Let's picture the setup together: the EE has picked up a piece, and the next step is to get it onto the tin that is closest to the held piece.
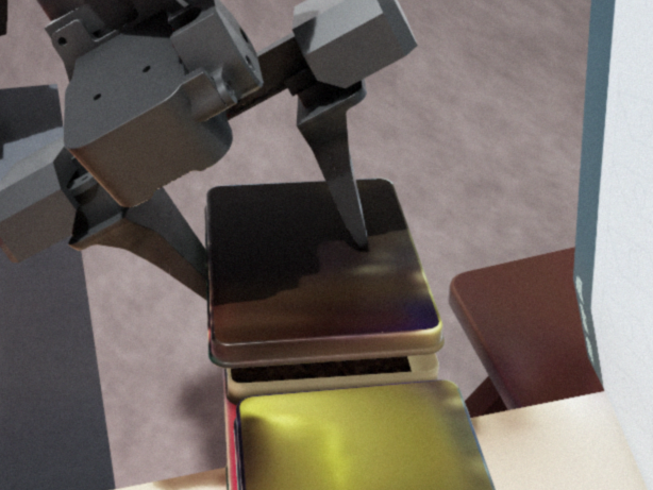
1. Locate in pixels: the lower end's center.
(313, 271)
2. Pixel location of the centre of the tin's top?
(319, 291)
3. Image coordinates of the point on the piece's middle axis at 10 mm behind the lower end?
(313, 252)
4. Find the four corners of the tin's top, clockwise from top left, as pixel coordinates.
(217, 224), (390, 216), (443, 371), (227, 386)
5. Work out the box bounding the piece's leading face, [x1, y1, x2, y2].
[204, 194, 448, 371]
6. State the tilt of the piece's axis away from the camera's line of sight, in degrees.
55
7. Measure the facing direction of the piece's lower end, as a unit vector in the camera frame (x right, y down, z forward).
[-0.02, 0.83, 0.56]
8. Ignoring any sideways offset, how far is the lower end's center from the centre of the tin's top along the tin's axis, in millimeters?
20 mm
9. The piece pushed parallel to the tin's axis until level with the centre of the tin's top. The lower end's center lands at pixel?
(312, 306)
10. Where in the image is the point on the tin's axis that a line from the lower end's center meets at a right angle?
(320, 256)
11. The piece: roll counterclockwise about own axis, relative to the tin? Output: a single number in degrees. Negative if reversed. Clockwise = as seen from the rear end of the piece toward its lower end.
0
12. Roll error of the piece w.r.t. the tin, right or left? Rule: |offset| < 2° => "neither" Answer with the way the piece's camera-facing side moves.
neither
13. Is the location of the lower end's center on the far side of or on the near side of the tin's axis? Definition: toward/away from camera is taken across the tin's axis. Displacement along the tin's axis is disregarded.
Near side
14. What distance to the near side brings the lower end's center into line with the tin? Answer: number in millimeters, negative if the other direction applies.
-12
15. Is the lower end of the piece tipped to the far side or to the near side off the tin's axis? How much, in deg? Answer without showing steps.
1° to the near side
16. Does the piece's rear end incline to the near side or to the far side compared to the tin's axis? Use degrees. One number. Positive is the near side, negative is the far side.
-1
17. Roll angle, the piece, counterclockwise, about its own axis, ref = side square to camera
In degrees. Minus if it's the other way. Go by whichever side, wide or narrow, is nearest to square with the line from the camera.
6
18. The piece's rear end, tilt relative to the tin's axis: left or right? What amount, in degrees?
1° left
